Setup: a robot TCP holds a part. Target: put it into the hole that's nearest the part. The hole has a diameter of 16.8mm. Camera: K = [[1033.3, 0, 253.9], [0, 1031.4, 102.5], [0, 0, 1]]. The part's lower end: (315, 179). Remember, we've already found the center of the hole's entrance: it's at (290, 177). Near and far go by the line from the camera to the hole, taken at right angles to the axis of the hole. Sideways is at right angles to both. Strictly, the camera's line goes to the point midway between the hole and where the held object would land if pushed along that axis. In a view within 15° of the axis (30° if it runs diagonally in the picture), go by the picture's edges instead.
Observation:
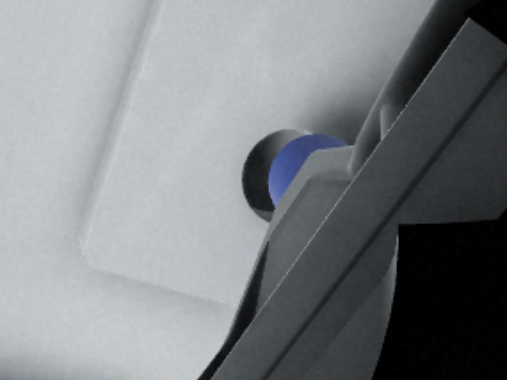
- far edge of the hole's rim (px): (330, 201)
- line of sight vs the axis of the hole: 18°
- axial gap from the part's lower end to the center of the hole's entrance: 0.0106 m
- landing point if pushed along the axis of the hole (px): (298, 170)
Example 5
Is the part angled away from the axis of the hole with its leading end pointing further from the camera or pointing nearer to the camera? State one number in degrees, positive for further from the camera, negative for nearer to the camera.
+3
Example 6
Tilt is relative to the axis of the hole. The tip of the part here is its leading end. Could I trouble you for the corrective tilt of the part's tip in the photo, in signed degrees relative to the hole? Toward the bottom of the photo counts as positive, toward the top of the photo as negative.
+8°
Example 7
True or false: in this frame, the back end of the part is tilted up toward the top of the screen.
False
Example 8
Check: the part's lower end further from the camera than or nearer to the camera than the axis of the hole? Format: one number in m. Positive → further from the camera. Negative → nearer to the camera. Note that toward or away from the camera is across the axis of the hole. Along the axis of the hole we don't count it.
+0.0005
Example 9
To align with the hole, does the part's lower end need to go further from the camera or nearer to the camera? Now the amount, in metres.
nearer, 0.0005 m
